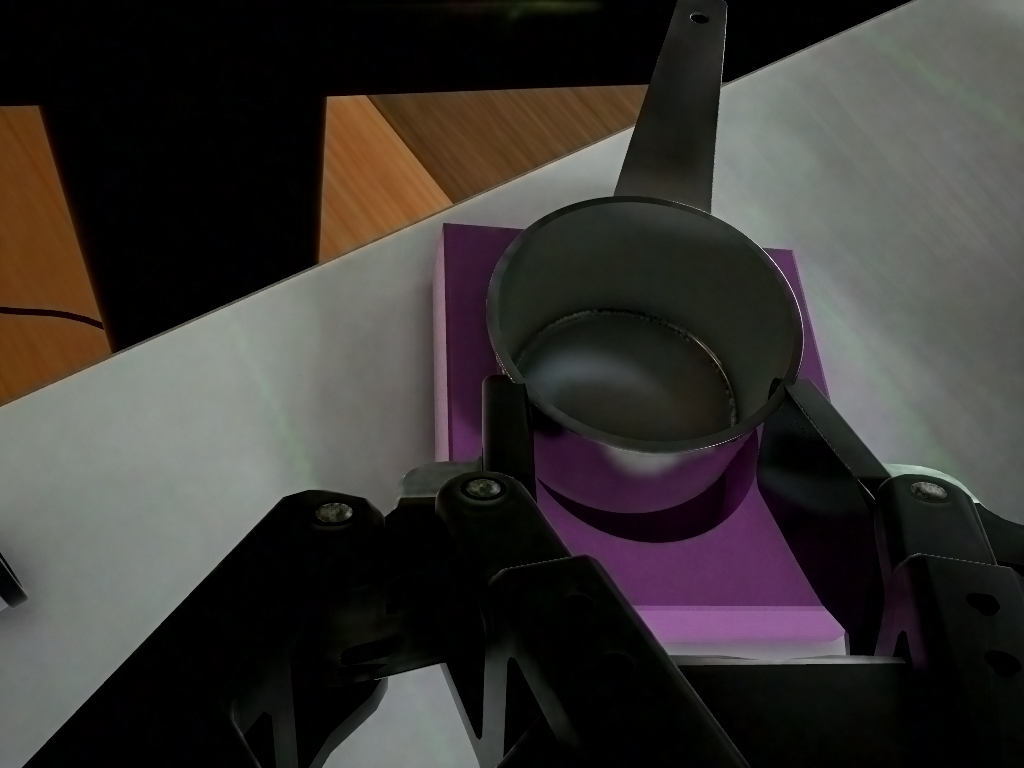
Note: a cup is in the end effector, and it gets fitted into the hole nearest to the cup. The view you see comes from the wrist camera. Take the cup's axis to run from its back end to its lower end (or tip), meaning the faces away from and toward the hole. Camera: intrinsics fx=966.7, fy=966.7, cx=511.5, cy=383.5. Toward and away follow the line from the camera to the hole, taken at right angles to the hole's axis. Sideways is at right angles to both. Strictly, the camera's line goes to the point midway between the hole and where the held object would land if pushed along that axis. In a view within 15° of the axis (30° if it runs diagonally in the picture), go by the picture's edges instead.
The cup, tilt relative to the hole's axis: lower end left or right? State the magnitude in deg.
8° right
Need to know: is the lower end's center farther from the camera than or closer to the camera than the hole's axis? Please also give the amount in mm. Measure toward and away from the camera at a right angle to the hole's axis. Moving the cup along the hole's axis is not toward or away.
4.3 mm closer
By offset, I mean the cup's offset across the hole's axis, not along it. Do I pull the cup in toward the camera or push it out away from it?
Push it out away from the camera, 4.3 mm.
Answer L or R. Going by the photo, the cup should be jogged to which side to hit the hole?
R
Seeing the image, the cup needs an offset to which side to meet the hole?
The right
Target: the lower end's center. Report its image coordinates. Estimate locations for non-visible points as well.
[619, 406]
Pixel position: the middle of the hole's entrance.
[638, 423]
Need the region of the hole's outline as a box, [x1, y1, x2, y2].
[515, 317, 758, 542]
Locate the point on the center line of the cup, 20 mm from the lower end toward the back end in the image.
[635, 348]
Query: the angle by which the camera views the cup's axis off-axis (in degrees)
33
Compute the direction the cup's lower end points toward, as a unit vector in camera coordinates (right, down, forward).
[-0.05, 0.55, 0.84]
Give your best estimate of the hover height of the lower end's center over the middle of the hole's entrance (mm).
8.1
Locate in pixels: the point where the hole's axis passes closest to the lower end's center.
[650, 404]
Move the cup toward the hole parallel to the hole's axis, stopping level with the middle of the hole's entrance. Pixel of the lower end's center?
[608, 425]
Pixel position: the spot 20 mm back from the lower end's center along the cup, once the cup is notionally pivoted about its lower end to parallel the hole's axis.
[650, 353]
